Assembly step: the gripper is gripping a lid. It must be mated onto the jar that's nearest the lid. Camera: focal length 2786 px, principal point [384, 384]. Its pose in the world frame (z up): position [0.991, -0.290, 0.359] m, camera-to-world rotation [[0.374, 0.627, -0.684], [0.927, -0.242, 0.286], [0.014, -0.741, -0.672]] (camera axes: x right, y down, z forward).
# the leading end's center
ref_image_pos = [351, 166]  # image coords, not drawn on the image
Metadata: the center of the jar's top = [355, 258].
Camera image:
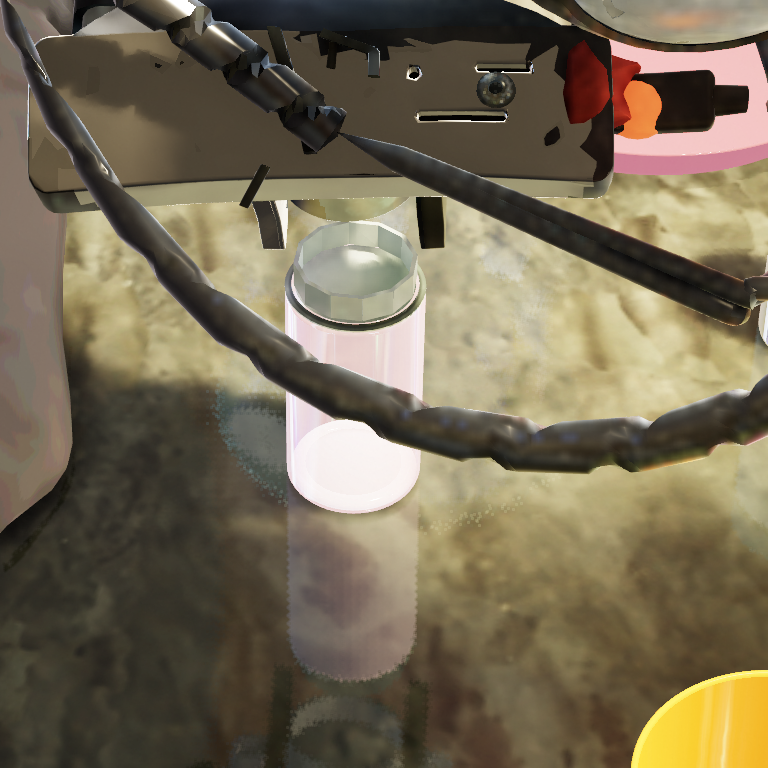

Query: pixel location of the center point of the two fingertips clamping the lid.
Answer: [357, 222]

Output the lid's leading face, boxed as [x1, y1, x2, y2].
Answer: [277, 111, 425, 222]

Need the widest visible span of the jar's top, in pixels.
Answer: 123

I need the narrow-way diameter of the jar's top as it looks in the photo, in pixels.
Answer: 78

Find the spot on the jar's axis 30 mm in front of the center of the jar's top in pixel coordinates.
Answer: [356, 180]

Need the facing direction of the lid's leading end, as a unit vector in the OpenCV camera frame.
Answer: [0.07, 0.61, 0.79]

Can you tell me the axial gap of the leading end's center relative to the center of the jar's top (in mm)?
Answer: 36.6

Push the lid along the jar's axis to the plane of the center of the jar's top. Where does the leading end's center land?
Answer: [350, 262]

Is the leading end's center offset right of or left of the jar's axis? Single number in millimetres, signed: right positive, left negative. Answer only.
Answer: -1.4

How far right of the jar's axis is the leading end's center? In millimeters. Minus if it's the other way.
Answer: -1.4

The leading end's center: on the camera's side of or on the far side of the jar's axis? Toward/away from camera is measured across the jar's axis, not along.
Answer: camera's side

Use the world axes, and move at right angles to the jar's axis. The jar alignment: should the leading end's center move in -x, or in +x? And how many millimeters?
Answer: 1.3 mm -x

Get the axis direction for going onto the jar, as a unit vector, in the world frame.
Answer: [0.00, 0.00, -1.00]

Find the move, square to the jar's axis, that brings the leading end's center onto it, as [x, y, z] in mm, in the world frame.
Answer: [-1.3, 2.1, 0.0]

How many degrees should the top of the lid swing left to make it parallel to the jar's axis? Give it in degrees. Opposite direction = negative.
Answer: -4.9

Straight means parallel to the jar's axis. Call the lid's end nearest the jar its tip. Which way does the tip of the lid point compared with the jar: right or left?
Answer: Right

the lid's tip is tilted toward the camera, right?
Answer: no

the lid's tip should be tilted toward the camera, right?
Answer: yes

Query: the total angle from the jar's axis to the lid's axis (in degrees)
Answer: 11.3
